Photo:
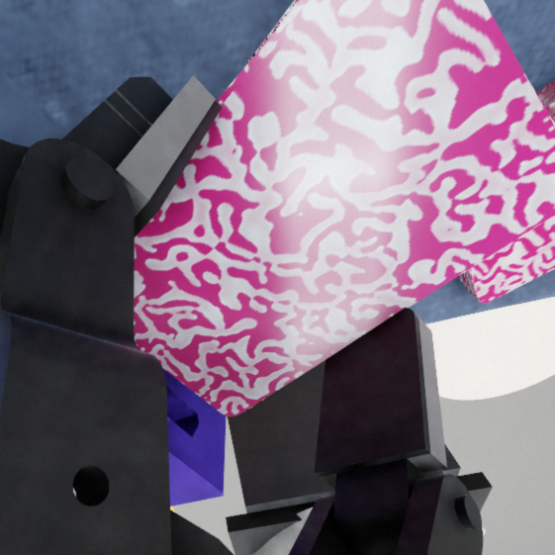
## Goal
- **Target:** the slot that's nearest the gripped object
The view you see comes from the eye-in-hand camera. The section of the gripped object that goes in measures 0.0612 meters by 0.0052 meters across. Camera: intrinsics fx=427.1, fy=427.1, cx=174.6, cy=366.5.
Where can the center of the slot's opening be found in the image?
(131, 369)
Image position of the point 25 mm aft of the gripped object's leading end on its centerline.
(221, 301)
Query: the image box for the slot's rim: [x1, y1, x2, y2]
[36, 289, 198, 433]
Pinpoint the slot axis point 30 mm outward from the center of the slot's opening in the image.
(224, 330)
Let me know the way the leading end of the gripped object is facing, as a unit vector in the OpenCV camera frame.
[-0.64, 0.54, 0.54]
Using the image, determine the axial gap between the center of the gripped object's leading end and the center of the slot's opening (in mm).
8.7 mm
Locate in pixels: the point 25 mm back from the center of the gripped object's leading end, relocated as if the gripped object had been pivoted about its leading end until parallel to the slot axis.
(237, 324)
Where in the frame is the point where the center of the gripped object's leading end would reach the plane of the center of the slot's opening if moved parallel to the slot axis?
(131, 369)
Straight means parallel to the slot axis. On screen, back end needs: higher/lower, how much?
Lower, 15°
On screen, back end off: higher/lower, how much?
Higher, 15°
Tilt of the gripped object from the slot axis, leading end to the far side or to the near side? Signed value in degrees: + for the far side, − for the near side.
3
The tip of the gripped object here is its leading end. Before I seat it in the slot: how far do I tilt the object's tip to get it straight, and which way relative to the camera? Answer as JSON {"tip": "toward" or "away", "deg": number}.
{"tip": "toward", "deg": 3}
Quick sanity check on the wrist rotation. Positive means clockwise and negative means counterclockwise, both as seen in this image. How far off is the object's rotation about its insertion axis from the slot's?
8°
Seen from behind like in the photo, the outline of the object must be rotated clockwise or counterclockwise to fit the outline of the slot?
counterclockwise
